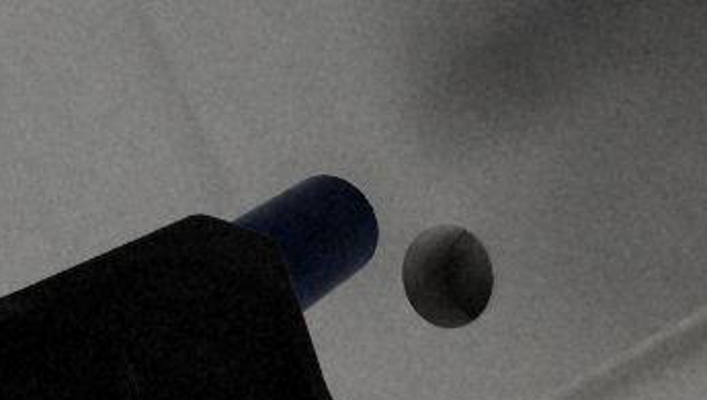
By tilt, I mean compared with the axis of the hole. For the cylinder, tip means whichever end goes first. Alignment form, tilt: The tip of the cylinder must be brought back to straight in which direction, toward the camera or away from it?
The tip must be brought back 4° toward the camera.
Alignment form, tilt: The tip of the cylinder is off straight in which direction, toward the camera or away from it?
The tip is off straight by 4° away from the camera.
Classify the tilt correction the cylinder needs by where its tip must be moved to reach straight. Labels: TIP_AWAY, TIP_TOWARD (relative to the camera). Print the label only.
TIP_TOWARD
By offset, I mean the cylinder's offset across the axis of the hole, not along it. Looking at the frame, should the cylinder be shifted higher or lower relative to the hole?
Lower
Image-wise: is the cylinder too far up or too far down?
Too far up
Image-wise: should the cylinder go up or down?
Down
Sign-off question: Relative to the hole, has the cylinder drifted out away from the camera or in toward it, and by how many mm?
Out away from the camera, 3.8 mm
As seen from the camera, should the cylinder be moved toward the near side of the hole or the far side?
near
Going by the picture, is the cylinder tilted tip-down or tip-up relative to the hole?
tip-up
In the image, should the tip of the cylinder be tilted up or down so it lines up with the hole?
down
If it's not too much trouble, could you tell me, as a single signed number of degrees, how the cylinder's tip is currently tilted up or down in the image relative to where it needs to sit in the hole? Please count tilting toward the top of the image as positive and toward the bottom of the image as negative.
+18°
